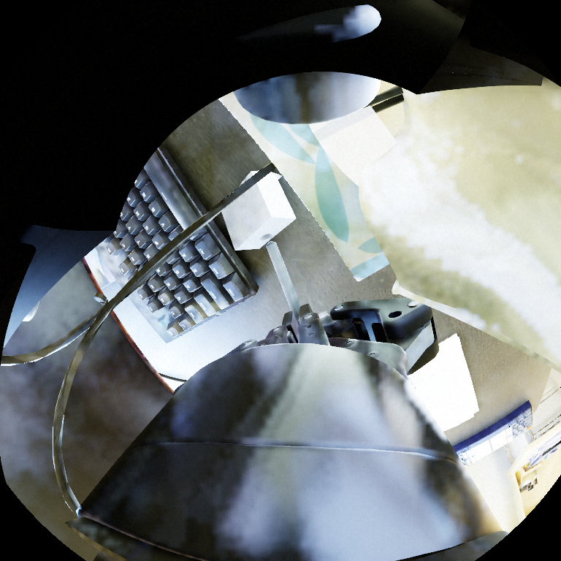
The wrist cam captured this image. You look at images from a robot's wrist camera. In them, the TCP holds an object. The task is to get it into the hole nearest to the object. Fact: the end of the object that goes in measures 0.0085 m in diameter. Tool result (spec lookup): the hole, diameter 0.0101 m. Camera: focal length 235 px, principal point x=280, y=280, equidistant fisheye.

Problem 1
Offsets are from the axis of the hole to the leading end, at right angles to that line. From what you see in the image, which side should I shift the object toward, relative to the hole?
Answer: The left
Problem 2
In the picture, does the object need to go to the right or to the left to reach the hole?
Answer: It needs to go to the left.
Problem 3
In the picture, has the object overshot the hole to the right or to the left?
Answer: It has overshot to the right.
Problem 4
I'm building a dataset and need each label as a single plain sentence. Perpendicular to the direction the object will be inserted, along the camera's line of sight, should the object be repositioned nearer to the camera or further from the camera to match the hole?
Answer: It should be repositioned nearer to the camera.
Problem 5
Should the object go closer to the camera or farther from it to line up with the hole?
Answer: Closer
